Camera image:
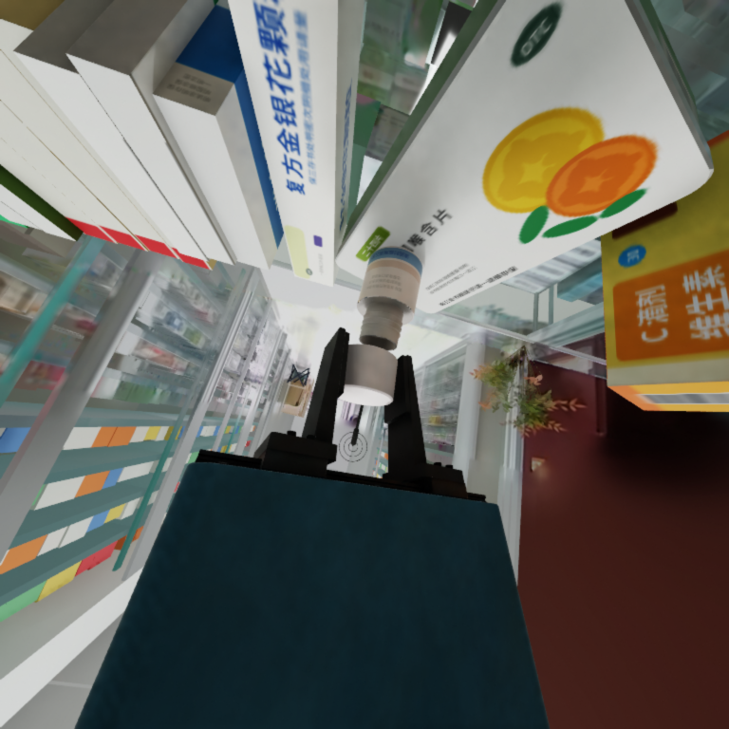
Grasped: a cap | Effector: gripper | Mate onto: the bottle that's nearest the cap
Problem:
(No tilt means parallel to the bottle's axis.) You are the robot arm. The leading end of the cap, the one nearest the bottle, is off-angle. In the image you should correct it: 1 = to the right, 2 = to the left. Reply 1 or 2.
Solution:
1
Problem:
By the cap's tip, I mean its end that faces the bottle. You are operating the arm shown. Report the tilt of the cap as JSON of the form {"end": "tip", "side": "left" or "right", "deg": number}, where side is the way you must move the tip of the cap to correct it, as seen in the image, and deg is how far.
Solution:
{"end": "tip", "side": "right", "deg": 3.3}
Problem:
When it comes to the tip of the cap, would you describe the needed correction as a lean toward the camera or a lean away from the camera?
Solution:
Toward
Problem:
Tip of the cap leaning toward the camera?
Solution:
No
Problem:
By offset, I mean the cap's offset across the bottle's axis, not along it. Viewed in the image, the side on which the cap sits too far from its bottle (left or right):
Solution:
Left
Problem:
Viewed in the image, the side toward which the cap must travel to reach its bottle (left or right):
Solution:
Right
